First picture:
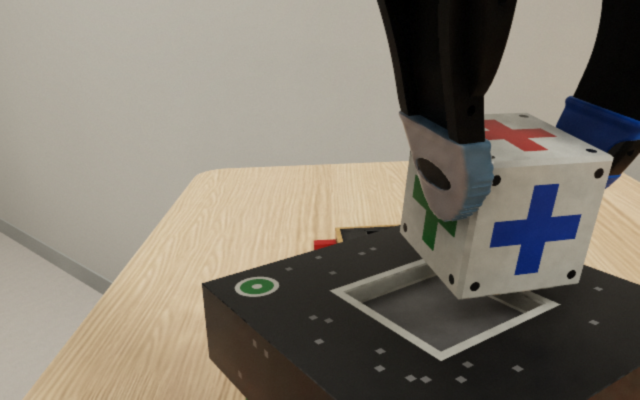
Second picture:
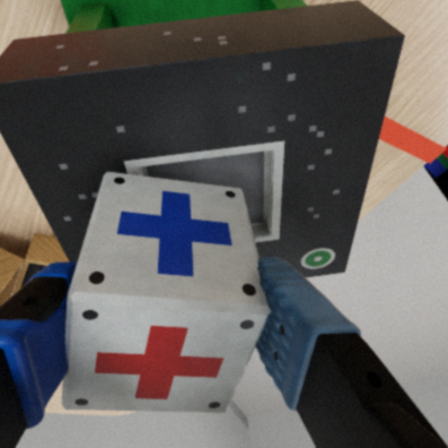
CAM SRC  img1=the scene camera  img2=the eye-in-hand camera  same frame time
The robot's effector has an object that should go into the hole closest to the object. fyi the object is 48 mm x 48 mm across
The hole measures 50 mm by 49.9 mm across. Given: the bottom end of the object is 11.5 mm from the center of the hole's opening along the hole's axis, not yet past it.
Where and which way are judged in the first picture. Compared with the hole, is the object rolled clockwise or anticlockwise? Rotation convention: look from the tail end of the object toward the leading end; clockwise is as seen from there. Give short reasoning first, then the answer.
Across its leading end, its midline runs from [424, 265] to [539, 252]
Matched to the hole, that would run from [436, 275] to [525, 243]
So it's rolled about 17° clockwise
Final answer: Clockwise
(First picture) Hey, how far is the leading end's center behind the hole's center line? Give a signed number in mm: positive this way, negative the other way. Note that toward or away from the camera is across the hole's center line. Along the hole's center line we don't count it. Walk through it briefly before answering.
The first picture: leading end at [483, 258], hole at [441, 297]
The second picture: leading end at [165, 229], hole at [211, 205]
Let g be the gap along the axis, d the offset away from the first picture's camera, and s the offset to the right in the first picture
s ≈ 14.5 mm
In the first picture it looks 15.2 mm out along the axis: 0.89 g + 0.46 d - 0.02 s = 15.2
In the second picture it looks -18.0 mm across the axis (right is positive): -0.75 d - 0.66 s = -18.0
Solving: g = 11.6 mm, d = 11.2 mm
Final answer: 11.2
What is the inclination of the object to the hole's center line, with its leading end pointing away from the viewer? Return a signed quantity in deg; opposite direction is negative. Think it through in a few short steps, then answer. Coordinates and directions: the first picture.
If it were straight, the object would be seen about 67° from end-on
It's seen about 62° from end-on
Its tail end leans 67 - 62 = 5° toward the viewer, so its leading end points away from the viewer
Final answer: 5
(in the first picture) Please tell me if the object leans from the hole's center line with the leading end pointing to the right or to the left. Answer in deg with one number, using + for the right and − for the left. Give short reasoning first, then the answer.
Leading end at [483, 258]
30 mm back along its center line: [498, 183]
If it were straight, that would be at [488, 180]
The difference has a component of 10.0 px to the right
At about 2.97 px/mm, that's 10.0 / 2.97 = 3.4 mm
Its tail end leans asin(3.4 / 30) = 7° that way, so its leading end points to the left
Final answer: -7
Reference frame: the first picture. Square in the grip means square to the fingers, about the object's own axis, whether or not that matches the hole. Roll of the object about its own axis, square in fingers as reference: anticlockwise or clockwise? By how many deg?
Clockwise, 9 degrees
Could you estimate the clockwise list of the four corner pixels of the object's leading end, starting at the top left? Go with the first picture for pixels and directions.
[397, 233], [504, 223], [581, 286], [457, 302]
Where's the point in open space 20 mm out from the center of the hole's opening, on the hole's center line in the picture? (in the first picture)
[442, 246]
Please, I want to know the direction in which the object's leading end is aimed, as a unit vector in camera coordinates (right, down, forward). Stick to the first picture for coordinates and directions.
[-0.06, 0.91, 0.42]
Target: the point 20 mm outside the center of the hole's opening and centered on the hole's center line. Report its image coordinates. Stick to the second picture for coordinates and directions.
[216, 247]
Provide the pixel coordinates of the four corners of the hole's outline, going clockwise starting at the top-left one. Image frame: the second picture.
[137, 167], [273, 150], [270, 235], [159, 249]
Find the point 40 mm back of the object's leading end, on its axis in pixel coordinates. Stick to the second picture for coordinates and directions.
[161, 334]
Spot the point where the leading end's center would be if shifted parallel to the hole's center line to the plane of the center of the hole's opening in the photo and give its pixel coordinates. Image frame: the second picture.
[165, 205]
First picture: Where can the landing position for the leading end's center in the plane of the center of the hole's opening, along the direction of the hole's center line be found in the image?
[481, 286]
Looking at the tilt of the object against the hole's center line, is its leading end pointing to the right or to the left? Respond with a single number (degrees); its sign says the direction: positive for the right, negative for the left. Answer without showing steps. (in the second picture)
1
